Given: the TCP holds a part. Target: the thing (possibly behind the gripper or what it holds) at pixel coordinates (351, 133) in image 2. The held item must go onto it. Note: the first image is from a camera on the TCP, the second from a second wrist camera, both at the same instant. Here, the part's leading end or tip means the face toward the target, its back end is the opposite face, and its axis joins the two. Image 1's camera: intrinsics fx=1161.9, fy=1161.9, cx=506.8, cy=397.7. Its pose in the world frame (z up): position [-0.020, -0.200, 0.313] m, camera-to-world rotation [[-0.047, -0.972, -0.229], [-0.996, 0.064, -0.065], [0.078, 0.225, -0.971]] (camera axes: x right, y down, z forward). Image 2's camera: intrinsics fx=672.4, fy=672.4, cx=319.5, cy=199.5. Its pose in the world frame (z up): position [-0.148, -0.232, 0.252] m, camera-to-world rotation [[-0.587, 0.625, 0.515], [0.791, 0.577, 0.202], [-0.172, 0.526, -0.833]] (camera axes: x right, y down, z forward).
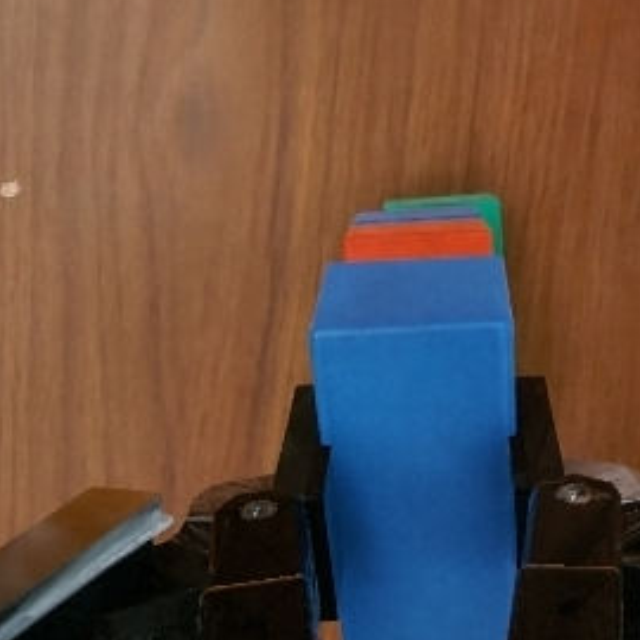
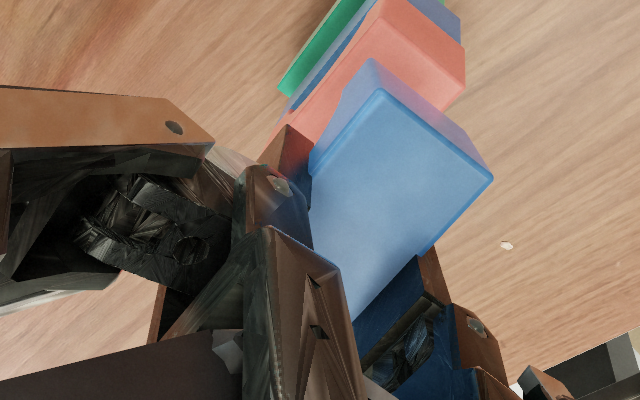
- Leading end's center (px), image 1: (425, 421)
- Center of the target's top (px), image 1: (427, 385)
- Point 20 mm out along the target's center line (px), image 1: (428, 408)
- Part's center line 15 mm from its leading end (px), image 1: (424, 463)
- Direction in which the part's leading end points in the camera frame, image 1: [-0.06, -0.44, 0.90]
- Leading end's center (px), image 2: (336, 192)
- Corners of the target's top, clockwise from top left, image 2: (379, 14), (469, 88), (328, 230), (248, 173)
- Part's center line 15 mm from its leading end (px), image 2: (336, 218)
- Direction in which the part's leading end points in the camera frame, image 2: [0.02, -0.39, 0.92]
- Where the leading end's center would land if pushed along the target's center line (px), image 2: (352, 135)
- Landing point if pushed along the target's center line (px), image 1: (423, 384)
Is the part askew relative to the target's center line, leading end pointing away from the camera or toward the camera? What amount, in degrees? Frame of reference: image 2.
11° away
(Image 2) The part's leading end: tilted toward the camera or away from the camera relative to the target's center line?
Away
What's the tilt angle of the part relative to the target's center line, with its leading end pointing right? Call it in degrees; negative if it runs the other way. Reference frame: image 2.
-6
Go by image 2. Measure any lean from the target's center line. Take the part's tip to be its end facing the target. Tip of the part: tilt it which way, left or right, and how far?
6° to the right
